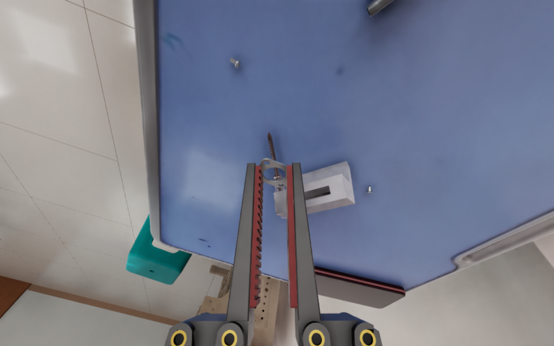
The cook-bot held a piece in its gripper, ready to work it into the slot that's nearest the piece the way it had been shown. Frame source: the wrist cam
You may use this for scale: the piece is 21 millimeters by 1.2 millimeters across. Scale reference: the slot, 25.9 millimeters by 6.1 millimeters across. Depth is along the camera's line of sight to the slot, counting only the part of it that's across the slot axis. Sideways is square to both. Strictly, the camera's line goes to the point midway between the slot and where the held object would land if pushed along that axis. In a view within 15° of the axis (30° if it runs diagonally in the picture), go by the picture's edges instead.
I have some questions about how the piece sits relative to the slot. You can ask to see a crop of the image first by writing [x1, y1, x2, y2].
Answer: [230, 120, 360, 250]
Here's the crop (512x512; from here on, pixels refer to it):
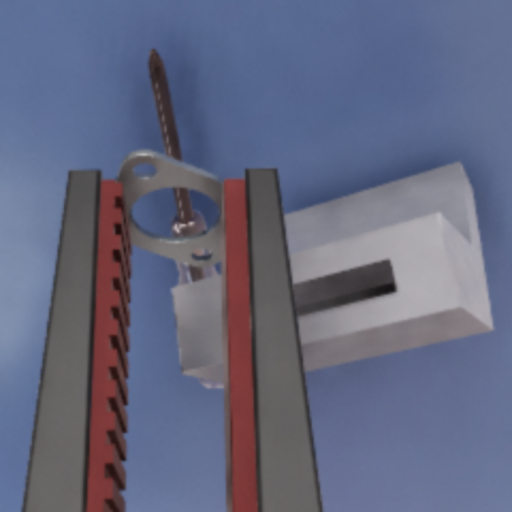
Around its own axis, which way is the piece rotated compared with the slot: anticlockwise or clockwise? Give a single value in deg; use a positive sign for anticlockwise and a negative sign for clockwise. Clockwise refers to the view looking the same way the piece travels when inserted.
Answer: 1
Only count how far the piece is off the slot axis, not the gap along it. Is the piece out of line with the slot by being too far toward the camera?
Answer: No
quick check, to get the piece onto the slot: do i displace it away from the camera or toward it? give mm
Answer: toward the camera, 12.7 mm
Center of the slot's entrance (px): (324, 293)
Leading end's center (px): (209, 264)
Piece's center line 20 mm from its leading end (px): (162, 194)
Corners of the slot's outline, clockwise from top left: (256, 294), (390, 258), (397, 291), (261, 325)
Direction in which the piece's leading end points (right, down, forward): [0.38, 0.57, 0.73]
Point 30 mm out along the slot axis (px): (251, 256)
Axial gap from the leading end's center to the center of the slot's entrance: 19.0 mm
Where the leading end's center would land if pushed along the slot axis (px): (257, 285)
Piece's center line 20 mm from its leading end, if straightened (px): (147, 235)
